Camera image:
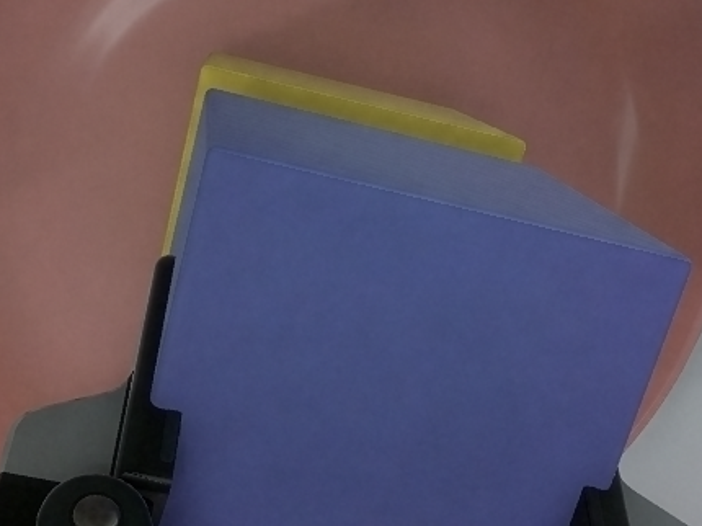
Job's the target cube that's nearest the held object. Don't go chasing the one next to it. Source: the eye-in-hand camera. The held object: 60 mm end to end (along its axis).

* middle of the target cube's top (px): (326, 266)
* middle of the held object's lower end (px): (332, 288)
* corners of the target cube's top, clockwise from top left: (201, 62), (530, 140), (439, 448), (132, 386)
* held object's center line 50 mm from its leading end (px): (378, 402)
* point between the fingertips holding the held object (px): (359, 322)
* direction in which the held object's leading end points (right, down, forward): [-0.07, -0.30, 0.95]
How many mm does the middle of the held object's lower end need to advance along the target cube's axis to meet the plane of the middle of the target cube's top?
Hard to tell when looking along the axis: about 0 to 10 mm. A side view would help.
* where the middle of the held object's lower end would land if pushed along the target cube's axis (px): (330, 281)
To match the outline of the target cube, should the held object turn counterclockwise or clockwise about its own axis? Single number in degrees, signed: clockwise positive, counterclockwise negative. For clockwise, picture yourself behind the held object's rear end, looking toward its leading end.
-1
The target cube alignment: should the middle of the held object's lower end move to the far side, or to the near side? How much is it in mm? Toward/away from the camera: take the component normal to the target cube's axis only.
near side, 2.9 mm
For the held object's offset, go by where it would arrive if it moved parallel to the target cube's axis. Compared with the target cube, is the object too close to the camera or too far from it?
Too far
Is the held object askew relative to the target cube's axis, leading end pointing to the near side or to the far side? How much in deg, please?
near side, 3°
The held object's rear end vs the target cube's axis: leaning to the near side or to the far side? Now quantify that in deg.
far side, 3°
